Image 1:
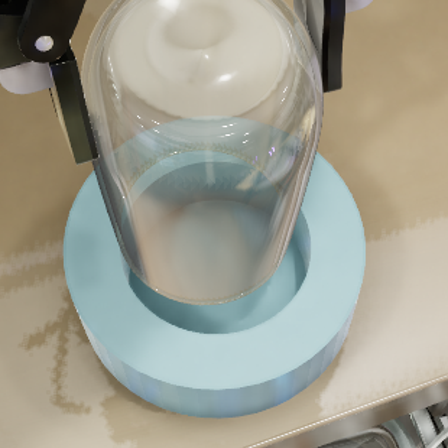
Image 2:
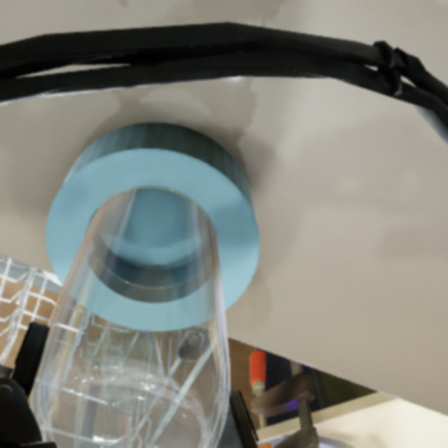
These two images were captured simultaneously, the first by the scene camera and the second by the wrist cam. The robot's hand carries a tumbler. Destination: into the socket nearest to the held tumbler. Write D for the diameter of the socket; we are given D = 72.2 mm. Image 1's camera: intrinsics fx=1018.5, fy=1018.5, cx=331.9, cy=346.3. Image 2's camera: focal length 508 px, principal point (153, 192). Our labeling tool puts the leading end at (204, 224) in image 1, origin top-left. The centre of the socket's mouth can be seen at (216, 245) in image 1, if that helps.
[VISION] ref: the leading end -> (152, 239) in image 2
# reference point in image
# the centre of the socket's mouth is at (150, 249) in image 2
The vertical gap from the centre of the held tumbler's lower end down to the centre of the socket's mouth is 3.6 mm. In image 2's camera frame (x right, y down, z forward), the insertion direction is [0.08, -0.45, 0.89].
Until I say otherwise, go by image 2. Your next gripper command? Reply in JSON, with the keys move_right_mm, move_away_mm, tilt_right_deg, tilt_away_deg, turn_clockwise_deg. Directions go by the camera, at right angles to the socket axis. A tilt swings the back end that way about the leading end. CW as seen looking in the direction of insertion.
{"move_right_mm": 0.0, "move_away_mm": 8.2, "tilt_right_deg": -1, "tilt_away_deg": -3, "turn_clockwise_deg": 0}

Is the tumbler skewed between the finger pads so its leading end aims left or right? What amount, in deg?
0.2 degrees right
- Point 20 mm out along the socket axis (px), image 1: (215, 221)
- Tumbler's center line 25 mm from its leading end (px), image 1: (204, 195)
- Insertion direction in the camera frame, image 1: [-0.08, 0.33, 0.94]
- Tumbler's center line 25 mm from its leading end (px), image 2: (148, 269)
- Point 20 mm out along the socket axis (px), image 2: (147, 271)
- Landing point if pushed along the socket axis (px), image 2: (152, 236)
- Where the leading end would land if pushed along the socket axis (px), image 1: (204, 228)

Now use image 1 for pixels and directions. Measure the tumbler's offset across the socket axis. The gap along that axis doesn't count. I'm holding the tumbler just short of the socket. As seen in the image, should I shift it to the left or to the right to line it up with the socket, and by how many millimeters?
To the right, 4.0 mm

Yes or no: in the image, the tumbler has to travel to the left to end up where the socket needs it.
No

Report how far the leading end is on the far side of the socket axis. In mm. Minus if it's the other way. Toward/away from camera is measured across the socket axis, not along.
7.1

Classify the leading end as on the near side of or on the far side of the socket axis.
Far side
